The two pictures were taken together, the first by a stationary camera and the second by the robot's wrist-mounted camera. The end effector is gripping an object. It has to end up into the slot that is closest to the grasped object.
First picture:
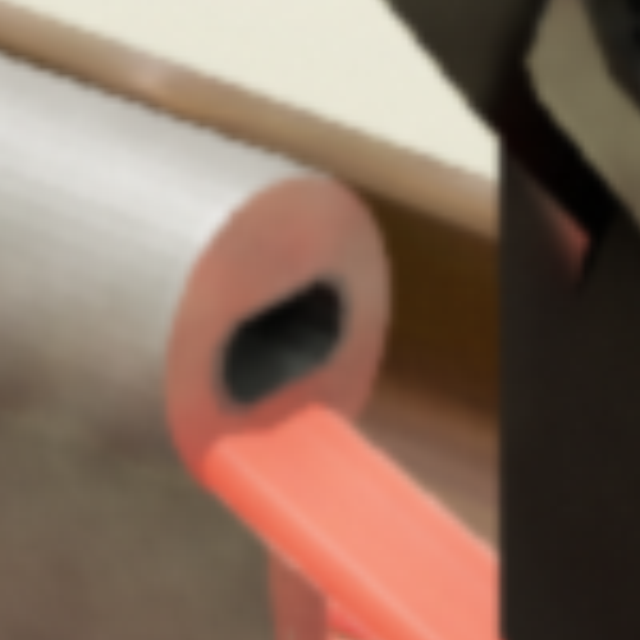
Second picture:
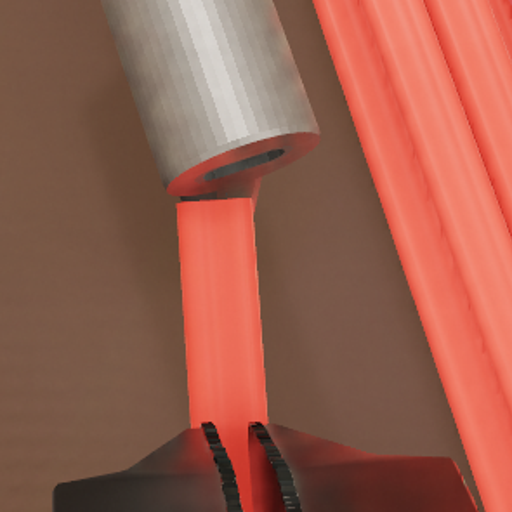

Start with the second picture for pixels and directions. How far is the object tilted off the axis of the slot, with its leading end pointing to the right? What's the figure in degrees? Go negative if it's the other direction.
15
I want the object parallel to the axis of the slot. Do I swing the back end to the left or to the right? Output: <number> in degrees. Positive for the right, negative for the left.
15
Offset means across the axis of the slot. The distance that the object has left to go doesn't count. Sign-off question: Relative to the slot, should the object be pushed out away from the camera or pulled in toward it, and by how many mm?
In toward the camera, 2.6 mm
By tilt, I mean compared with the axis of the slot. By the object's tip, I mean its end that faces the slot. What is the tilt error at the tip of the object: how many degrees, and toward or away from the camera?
7° toward the camera
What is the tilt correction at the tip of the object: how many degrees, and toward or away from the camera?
7° away from the camera
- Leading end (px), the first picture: [269, 447]
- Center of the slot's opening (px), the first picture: [284, 342]
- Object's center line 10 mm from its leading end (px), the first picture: [420, 583]
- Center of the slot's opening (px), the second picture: [243, 164]
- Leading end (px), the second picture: [214, 201]
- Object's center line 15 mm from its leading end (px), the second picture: [226, 376]
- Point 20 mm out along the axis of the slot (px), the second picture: [321, 386]
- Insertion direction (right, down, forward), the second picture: [-0.32, -0.88, 0.34]
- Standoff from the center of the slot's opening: 1.6 mm
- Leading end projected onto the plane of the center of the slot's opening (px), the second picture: [208, 184]
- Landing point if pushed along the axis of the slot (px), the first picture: [239, 434]
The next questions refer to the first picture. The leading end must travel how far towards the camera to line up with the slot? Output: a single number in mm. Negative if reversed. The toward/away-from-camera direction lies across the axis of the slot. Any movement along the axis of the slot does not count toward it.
-0.7
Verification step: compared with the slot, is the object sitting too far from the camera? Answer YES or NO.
NO
